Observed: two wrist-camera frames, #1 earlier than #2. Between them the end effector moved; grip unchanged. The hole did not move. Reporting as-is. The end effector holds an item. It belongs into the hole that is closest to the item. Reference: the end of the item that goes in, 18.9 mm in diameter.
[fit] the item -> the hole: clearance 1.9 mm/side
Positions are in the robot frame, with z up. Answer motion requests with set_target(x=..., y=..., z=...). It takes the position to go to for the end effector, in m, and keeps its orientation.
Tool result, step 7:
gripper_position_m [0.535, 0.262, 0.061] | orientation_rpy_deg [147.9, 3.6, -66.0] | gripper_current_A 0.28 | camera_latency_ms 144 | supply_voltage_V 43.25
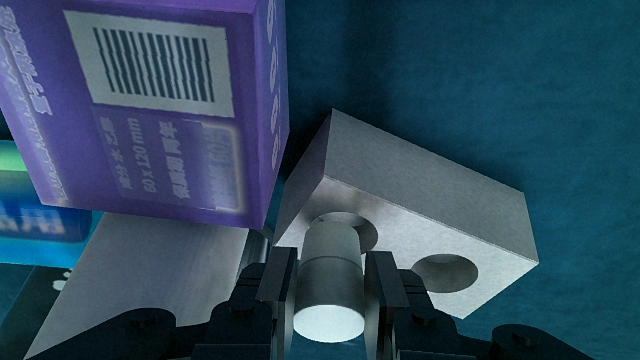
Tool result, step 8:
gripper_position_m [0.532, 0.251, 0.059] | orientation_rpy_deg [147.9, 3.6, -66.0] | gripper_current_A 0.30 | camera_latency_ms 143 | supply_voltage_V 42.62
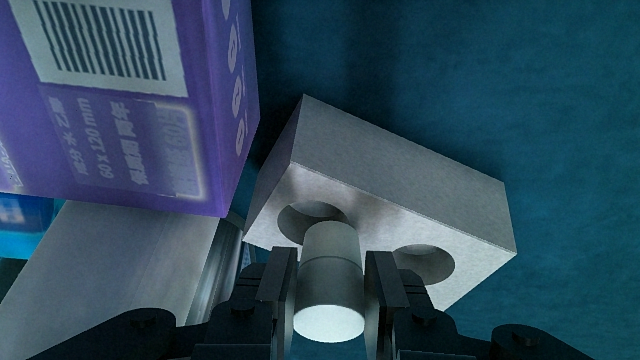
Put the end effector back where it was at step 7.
set_target(x=0.535, y=0.262, z=0.061)

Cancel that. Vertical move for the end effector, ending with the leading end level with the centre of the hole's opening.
set_target(x=0.532, y=0.251, z=0.056)
